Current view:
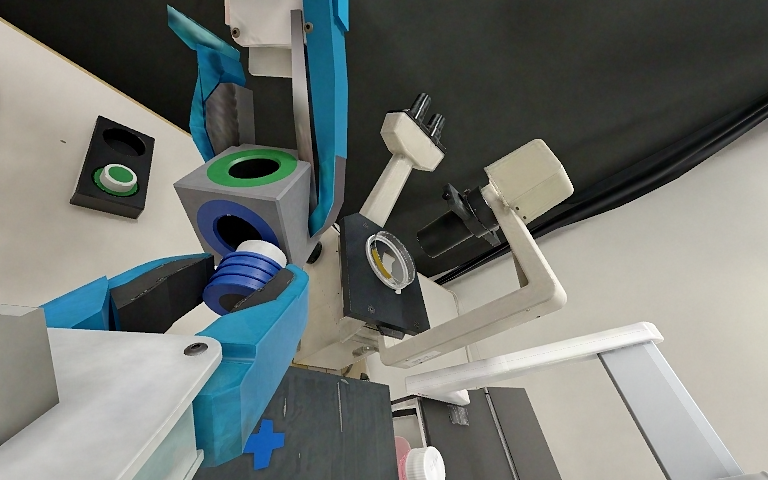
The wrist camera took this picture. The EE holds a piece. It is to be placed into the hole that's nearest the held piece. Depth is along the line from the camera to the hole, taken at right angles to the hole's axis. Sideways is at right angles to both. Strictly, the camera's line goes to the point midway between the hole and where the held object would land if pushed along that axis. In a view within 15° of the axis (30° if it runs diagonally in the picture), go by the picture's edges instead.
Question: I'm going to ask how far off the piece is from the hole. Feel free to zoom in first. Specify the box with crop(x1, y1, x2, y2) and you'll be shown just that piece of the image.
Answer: crop(180, 160, 340, 320)
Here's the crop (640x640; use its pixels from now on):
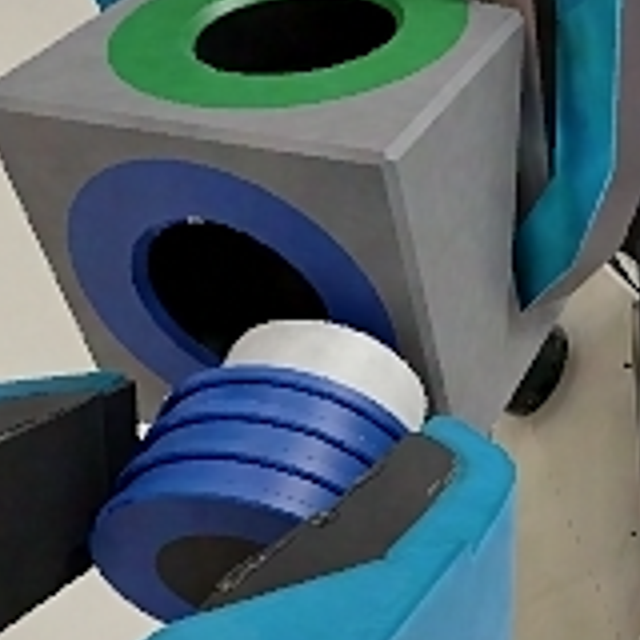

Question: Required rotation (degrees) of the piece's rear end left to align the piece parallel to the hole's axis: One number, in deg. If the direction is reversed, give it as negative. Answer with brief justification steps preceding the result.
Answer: Leading end at (330,383)
30 mm back along its center line: (264,531)
If it were straight, that would be at (228,516)
The difference has a component of 37.6 px right
At about 6.94 px/mm, that's 37.6 / 6.94 = 5.4 mm
Its rear end leans asin(5.4 / 30) = 10° that way, so its leading end points left
Answer: 10

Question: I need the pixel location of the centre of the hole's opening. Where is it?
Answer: (233,308)

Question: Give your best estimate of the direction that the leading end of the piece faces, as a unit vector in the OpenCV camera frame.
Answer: [0.04, -0.70, 0.71]

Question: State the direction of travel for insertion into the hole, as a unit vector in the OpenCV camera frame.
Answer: [0.20, -0.62, 0.76]

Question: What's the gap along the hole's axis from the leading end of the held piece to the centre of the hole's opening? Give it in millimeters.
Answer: 4.1 mm

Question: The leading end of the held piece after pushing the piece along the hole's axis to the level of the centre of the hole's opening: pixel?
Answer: (343,367)
